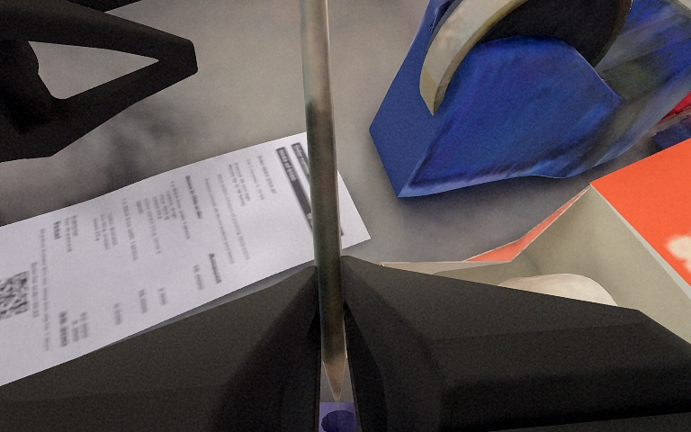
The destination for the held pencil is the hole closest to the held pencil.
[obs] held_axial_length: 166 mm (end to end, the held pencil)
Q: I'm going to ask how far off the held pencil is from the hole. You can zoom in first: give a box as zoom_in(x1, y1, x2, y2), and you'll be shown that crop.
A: zoom_in(240, 282, 390, 432)
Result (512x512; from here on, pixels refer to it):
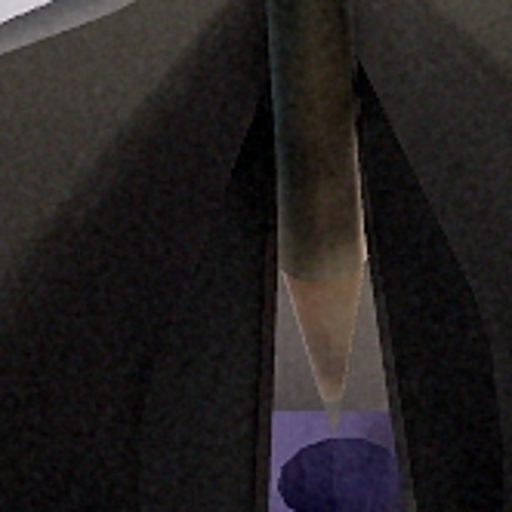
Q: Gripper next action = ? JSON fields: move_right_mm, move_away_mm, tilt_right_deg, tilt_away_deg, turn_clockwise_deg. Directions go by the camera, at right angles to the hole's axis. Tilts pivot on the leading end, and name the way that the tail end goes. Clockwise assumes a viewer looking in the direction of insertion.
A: {"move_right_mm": 0.2, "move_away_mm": -3.4, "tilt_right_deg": 0, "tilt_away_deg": -1, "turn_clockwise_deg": 0}
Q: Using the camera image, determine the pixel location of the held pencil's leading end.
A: (334, 439)
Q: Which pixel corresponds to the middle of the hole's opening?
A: (339, 477)
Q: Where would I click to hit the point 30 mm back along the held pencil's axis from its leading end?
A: (313, 104)
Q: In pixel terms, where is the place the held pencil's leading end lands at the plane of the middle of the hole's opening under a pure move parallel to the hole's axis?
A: (335, 451)
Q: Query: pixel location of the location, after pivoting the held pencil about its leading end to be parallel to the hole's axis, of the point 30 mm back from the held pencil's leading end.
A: (311, 107)
